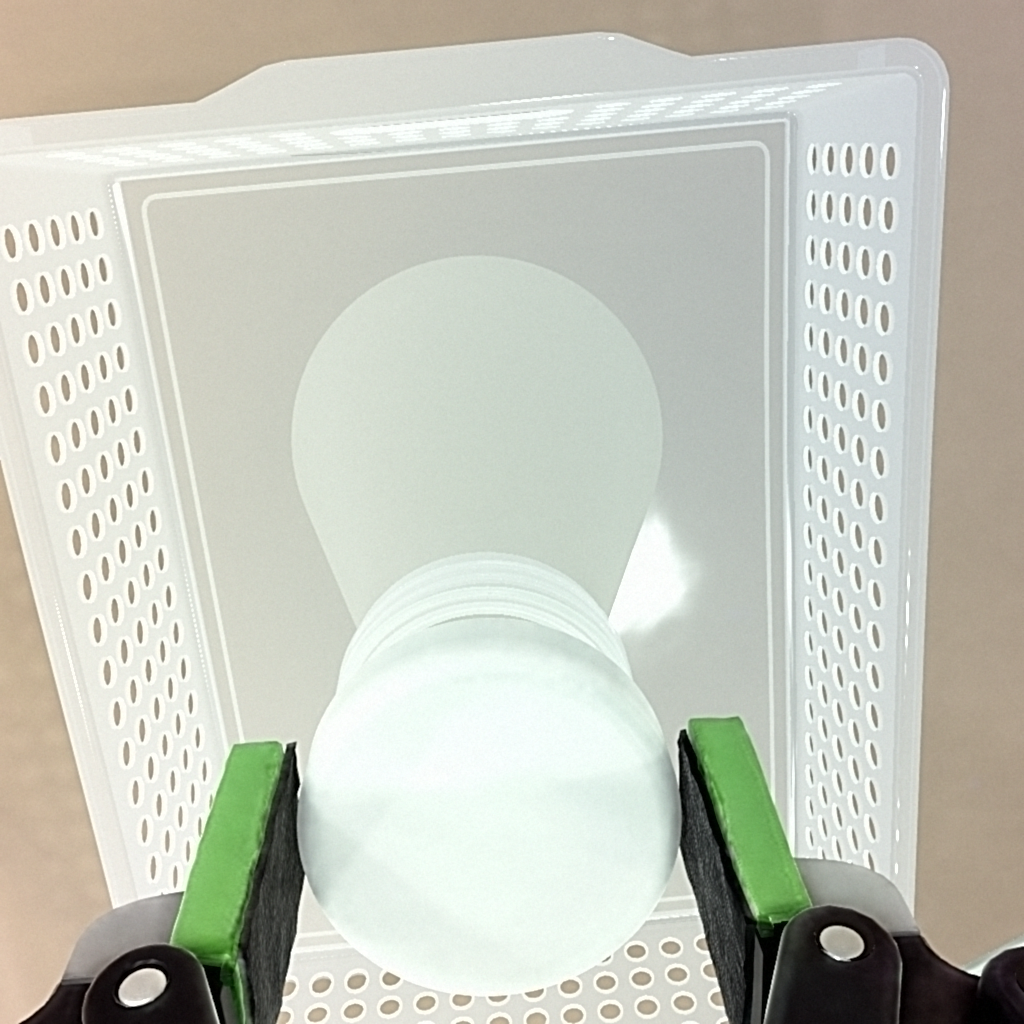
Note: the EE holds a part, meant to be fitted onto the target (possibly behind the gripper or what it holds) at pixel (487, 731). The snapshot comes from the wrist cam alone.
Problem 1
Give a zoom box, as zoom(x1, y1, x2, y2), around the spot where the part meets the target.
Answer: zoom(180, 444, 760, 1024)
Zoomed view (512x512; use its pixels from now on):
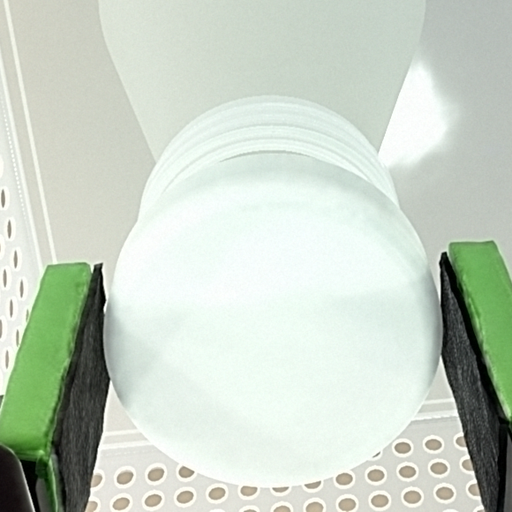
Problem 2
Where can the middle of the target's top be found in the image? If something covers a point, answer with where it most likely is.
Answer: (271, 253)
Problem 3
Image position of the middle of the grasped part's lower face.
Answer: (273, 300)
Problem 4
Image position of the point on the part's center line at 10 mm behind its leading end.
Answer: (274, 332)
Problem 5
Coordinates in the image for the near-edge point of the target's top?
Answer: (267, 127)
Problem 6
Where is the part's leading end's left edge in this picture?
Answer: (113, 306)
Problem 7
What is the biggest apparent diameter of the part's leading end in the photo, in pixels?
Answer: 318 px
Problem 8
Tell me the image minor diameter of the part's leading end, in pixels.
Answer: 285 px
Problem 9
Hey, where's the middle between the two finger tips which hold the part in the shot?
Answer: (272, 294)
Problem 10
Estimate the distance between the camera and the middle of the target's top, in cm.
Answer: 16.6 cm
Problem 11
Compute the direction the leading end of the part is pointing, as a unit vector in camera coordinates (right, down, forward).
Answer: [-0.04, -0.26, 0.96]
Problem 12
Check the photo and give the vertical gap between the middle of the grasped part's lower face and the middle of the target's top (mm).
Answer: 3.7 mm
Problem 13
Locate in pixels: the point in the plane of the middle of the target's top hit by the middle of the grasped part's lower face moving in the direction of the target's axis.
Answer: (272, 288)
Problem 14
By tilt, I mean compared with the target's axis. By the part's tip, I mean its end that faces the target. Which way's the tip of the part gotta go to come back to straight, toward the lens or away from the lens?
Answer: Toward
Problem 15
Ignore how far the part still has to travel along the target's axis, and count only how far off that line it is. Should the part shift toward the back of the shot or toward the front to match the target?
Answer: Toward the front
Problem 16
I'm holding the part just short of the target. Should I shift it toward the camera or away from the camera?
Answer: I should shift it toward the camera.
